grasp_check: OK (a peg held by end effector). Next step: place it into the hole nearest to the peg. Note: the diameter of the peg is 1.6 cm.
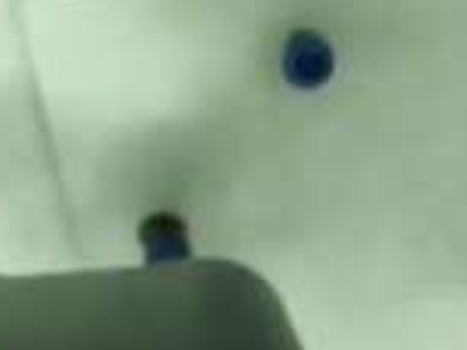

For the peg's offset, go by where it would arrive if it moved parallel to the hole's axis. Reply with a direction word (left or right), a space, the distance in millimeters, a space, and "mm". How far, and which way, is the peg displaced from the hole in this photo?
right 2.3 mm
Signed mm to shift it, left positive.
2.3 mm
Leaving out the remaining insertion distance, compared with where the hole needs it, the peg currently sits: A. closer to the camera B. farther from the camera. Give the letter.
B
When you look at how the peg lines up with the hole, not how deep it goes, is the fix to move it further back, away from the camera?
No
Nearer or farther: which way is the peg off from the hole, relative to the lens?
Farther
